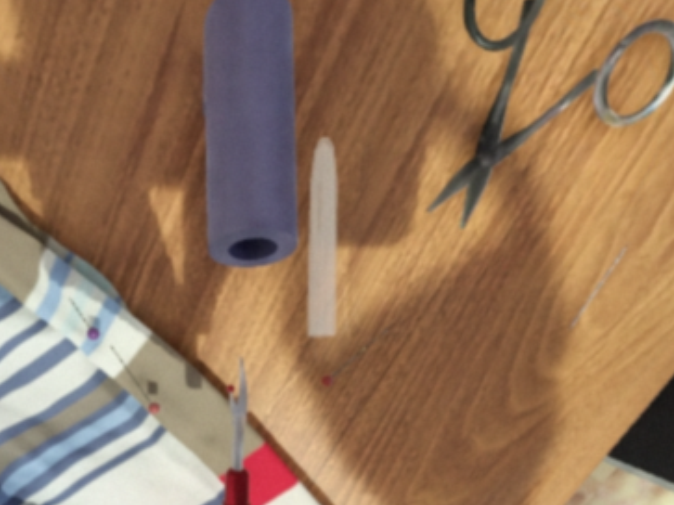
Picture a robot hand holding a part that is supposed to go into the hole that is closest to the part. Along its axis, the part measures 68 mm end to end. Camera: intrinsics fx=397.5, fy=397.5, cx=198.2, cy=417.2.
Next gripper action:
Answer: Tilt the part's rear end 3° right and 14° closer to the camera, pivoting on its leading end. Shift the part 3 mm right. Then slide it straight in.
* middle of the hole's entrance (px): [252, 249]
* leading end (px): [241, 356]
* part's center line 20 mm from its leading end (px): [239, 439]
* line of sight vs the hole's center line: 66°
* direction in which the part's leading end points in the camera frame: [0.01, -0.97, -0.23]
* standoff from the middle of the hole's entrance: 26 mm
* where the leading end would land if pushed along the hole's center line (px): [239, 247]
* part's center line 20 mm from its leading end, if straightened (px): [243, 442]
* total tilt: 15°
